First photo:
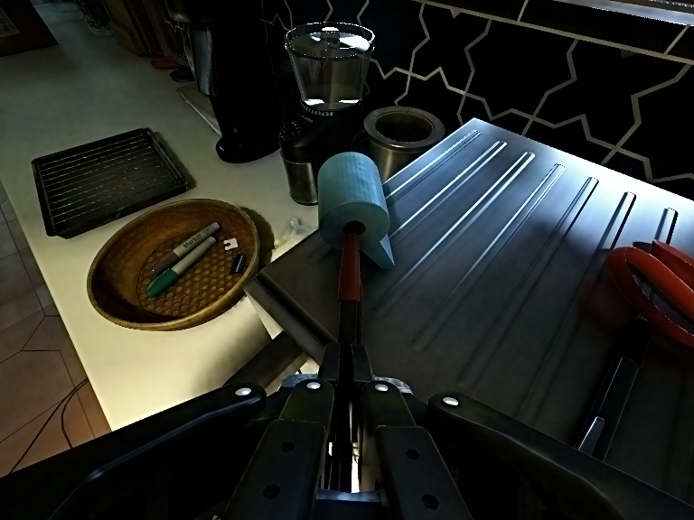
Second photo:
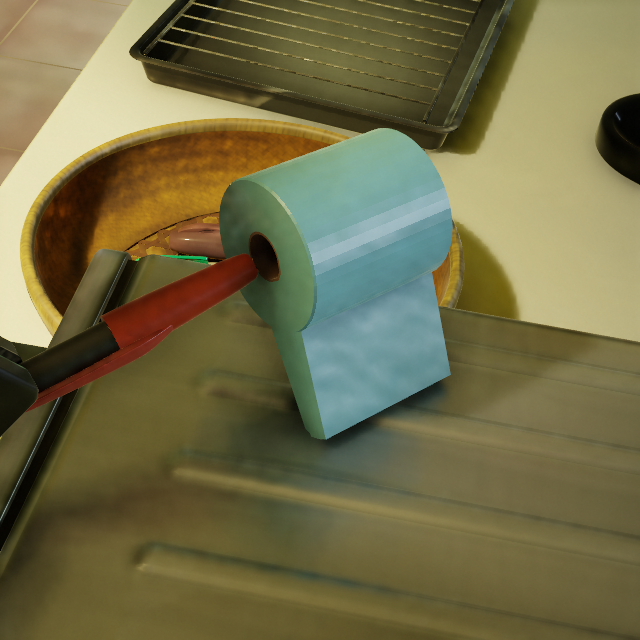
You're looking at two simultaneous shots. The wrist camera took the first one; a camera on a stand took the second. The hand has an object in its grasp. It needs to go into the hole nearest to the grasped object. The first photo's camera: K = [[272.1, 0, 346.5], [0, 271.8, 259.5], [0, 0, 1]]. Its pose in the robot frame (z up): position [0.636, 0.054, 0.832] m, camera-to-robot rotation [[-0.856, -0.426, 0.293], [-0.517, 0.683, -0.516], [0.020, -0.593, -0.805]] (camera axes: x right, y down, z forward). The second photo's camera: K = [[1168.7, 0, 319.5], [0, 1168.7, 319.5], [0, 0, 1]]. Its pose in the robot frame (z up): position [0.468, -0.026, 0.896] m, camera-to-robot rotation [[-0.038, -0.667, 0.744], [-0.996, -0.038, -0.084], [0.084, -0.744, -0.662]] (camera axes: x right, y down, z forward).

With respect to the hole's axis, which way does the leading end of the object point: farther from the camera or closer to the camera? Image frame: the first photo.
Closer

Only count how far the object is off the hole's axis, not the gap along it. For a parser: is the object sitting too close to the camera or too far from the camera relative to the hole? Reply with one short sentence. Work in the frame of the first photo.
It is too far from the camera.

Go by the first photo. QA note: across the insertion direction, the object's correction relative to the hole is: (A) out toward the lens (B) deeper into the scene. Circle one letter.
A

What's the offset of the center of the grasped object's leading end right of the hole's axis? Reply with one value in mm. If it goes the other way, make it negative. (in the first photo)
-2

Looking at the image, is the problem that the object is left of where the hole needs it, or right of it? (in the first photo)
It's left of it.

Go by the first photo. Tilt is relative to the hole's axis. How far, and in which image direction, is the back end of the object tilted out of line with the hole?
8° to the left
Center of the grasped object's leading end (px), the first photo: (351, 235)
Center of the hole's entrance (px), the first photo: (354, 228)
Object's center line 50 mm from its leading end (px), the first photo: (347, 328)
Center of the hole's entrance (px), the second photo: (264, 257)
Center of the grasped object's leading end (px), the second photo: (251, 264)
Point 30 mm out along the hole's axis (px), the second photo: (155, 302)
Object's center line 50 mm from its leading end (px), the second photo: (60, 363)
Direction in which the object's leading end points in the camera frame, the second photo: [0.85, -0.46, 0.26]
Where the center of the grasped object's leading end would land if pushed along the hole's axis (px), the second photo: (259, 261)
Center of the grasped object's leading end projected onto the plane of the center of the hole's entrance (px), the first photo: (351, 232)
